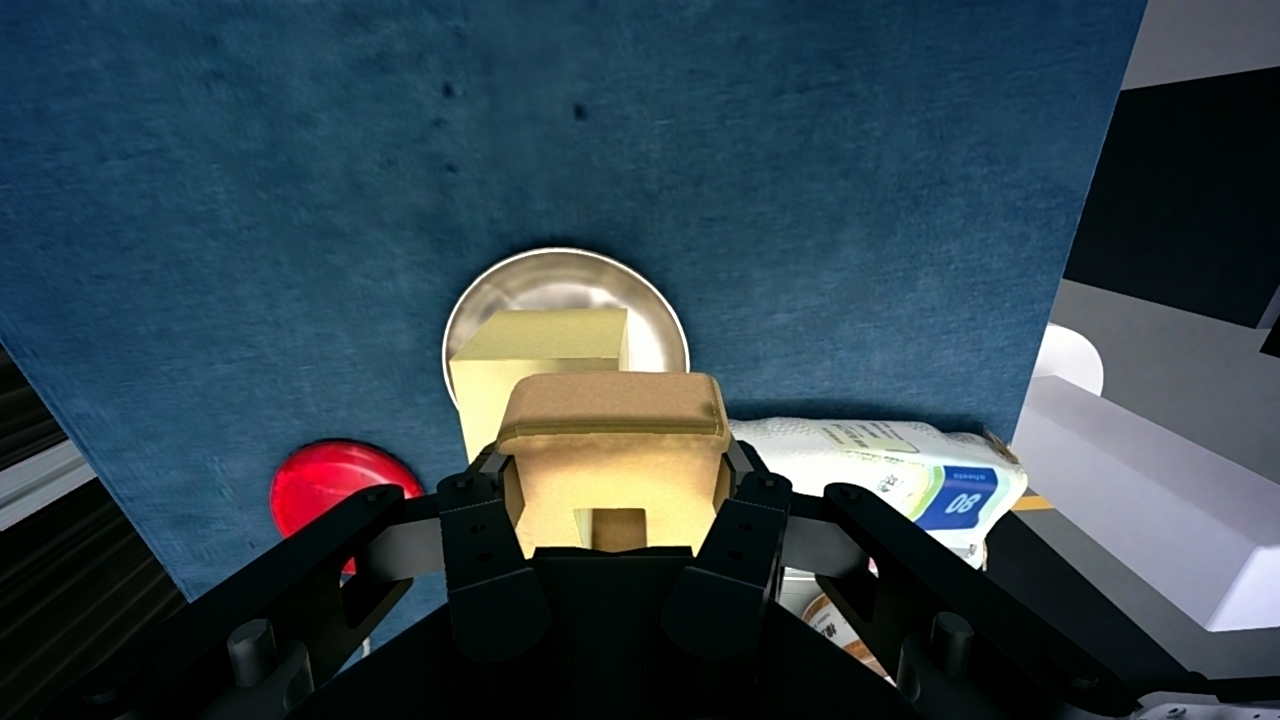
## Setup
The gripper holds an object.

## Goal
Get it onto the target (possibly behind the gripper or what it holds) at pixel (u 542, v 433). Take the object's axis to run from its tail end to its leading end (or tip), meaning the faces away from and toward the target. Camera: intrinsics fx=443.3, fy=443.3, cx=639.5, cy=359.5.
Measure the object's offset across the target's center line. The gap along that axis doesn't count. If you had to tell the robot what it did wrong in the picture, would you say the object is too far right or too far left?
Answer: I'd say it's too far right.
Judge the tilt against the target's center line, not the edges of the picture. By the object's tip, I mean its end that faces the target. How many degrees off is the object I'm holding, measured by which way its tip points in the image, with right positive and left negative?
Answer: -3°
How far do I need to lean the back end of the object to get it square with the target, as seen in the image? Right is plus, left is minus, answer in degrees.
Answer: -3°
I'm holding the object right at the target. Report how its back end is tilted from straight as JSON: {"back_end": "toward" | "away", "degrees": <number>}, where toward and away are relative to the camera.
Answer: {"back_end": "away", "degrees": 13}
